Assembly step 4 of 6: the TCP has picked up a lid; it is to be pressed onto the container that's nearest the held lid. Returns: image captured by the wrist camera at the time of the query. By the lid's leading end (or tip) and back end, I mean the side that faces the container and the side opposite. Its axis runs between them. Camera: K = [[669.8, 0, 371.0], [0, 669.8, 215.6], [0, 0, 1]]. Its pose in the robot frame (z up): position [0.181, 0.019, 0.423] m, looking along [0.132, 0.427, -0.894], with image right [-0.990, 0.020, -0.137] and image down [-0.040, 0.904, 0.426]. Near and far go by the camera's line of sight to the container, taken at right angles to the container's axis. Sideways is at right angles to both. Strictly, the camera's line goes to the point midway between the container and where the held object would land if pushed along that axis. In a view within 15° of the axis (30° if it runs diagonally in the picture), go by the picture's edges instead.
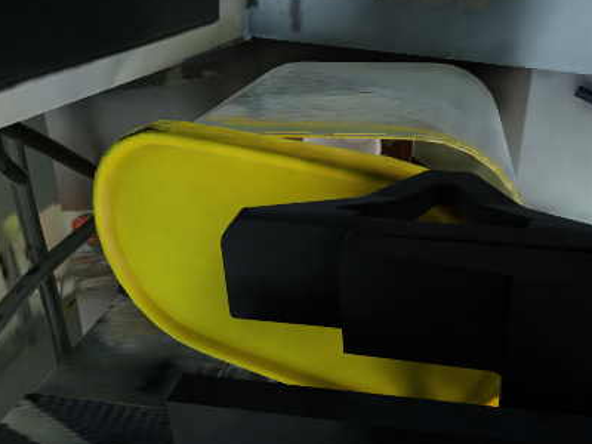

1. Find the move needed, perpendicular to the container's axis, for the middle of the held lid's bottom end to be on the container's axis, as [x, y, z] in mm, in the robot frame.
[-0.5, 9.3, 0.0]

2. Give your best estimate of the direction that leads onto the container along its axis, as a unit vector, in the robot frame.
[0.00, 0.00, -1.00]

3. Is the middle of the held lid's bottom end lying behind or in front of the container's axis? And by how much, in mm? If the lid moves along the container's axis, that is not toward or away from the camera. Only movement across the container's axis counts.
8.2 mm in front

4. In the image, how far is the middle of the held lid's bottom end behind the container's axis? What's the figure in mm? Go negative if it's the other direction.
-8.2

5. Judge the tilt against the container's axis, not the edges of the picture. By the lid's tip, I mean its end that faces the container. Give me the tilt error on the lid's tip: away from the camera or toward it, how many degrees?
Toward the camera, 10°

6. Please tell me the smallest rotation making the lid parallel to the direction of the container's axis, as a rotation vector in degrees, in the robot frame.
[1, -20, 0]

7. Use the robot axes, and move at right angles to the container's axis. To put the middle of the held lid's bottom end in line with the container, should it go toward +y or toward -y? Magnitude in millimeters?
9.3 mm +y
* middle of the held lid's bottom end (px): x=291, y=262
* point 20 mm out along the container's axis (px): x=307, y=258
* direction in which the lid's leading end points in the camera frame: [0.47, -0.40, 0.79]
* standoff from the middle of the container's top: 39.8 mm
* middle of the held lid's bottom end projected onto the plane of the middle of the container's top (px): x=316, y=212
